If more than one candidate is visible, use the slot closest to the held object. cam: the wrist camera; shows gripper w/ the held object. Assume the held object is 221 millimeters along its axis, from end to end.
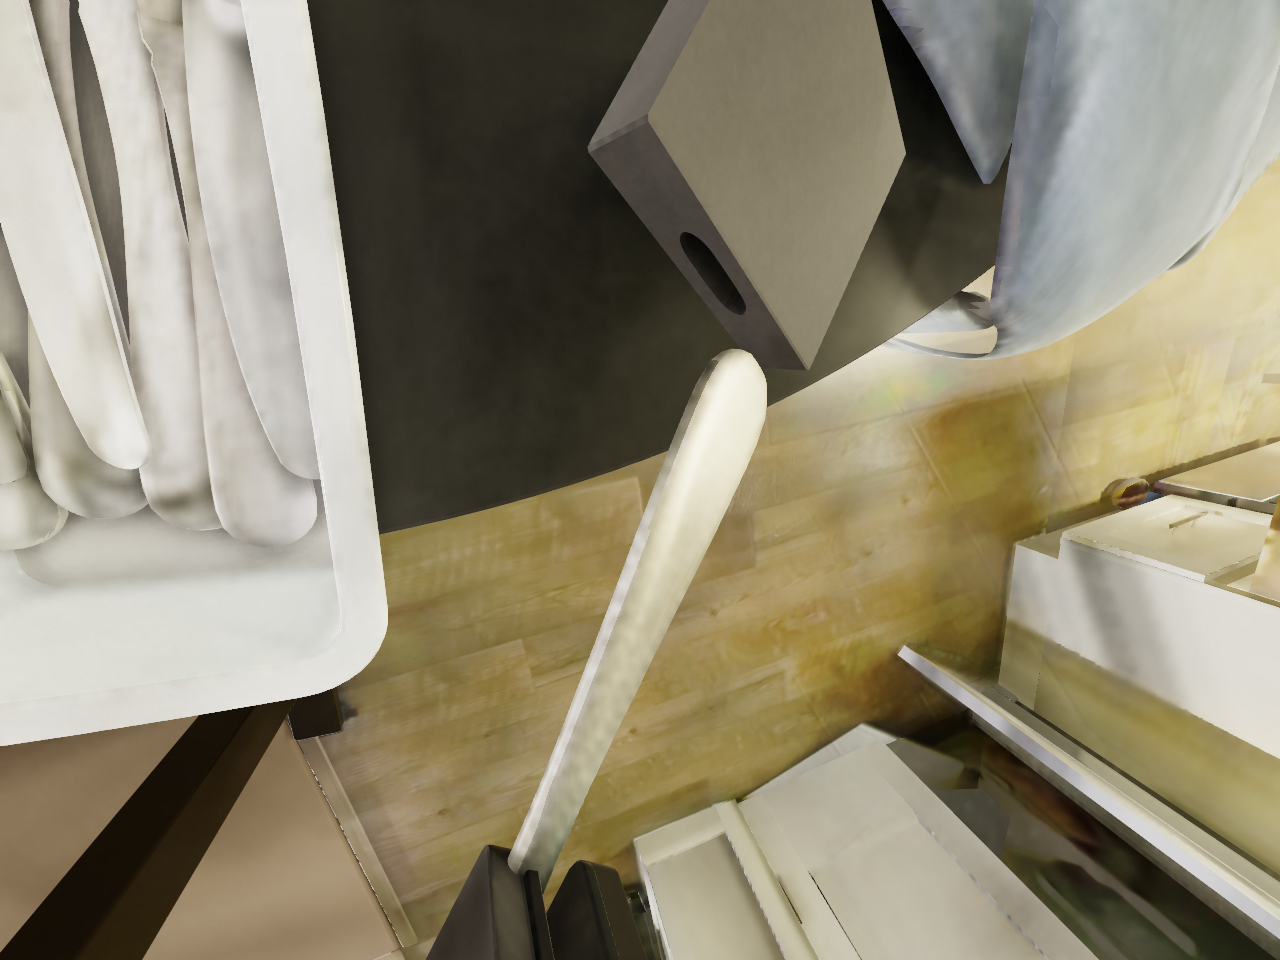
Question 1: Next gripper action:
Tilt the held object's tail end 6.0° away from the camera, pivoting on its leading end. Shift the held object 0.0132 m left and 0.0021 m towards the camera. Then slide it straight in.
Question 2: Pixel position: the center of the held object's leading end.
(753, 360)
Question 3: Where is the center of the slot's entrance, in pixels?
(715, 277)
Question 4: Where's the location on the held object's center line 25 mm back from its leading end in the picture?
(701, 477)
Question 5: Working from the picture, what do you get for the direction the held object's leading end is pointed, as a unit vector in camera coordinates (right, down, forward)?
[0.42, -0.88, 0.22]
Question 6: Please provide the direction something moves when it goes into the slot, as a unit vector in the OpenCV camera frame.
[0.43, -0.89, 0.12]
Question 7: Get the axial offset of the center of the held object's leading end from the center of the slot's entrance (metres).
0.0107
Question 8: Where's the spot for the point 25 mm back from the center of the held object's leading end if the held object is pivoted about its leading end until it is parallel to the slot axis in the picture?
(697, 479)
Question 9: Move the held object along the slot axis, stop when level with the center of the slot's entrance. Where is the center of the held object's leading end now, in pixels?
(775, 312)
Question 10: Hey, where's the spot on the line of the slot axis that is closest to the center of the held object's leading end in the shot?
(691, 326)
